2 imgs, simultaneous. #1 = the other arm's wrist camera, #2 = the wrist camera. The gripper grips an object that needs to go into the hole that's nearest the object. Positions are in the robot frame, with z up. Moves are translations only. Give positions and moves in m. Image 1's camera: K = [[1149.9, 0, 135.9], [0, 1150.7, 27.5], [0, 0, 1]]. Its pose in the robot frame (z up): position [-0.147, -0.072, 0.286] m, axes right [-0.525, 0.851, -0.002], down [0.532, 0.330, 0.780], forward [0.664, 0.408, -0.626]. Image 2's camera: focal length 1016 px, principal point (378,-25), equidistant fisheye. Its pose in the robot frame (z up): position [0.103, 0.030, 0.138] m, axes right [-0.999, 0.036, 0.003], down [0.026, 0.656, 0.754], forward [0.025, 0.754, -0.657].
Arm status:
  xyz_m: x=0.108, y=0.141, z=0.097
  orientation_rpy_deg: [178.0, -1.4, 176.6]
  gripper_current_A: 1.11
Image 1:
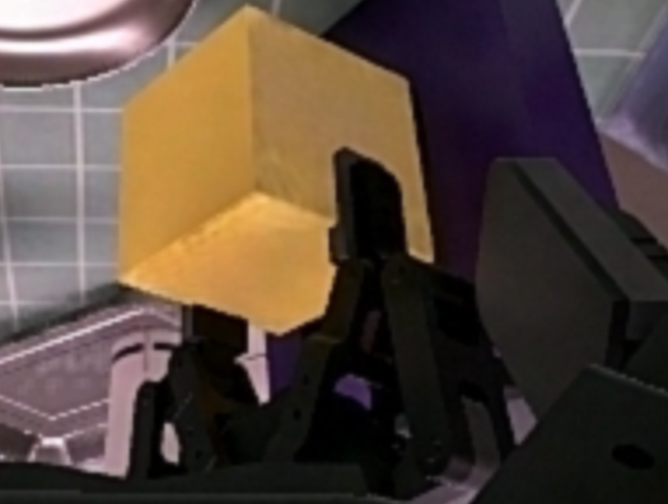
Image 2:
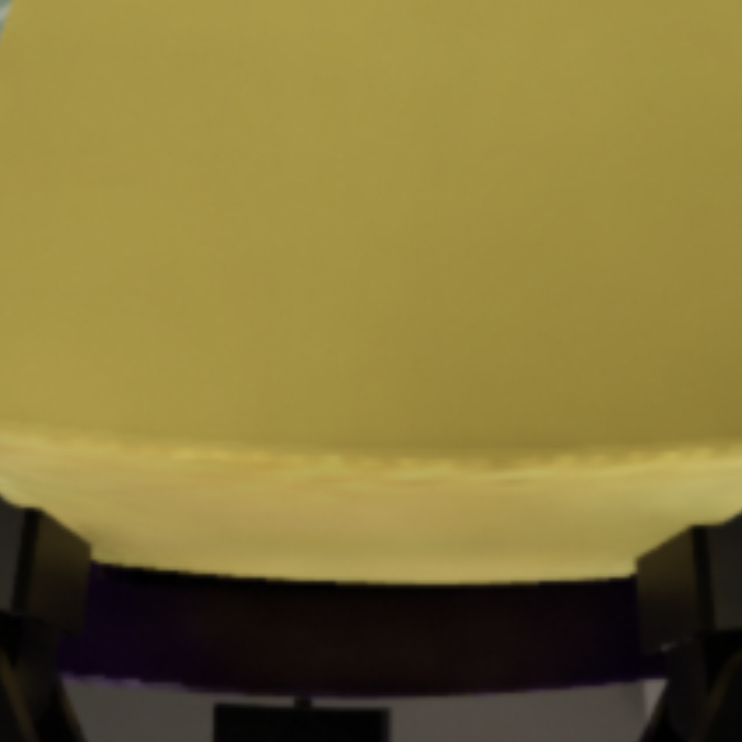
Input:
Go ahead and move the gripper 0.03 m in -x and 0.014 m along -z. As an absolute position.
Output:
x=0.078, y=0.141, z=0.083
